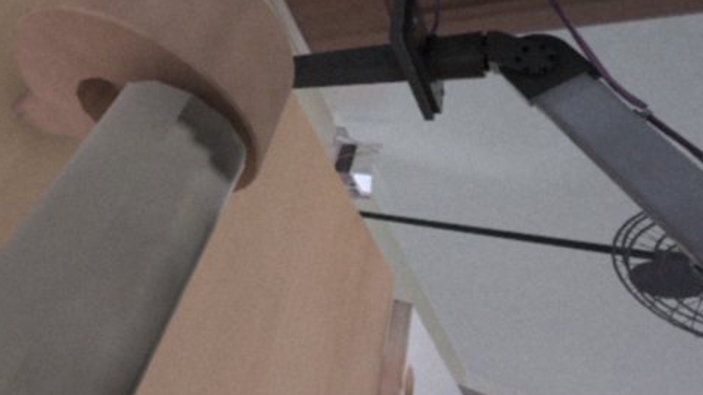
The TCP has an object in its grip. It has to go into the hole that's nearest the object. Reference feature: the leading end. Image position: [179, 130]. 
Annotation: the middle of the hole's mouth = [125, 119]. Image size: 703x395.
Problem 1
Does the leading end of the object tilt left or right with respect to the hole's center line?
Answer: Right

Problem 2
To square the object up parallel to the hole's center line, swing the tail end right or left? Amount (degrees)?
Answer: Right, 3°

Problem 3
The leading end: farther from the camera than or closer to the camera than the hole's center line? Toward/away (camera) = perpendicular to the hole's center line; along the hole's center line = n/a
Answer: Closer

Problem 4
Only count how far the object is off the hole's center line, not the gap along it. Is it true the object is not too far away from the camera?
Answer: Yes

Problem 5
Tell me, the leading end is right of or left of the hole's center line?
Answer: Right

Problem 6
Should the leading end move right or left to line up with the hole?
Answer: Left

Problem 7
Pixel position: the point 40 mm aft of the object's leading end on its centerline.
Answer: [42, 346]

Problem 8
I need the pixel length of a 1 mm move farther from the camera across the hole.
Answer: 1.8

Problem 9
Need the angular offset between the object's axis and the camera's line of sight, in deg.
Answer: 62°

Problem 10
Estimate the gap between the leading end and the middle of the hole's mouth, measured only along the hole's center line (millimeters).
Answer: 4.1 mm

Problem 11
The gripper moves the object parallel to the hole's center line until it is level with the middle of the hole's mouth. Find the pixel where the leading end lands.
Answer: [188, 114]
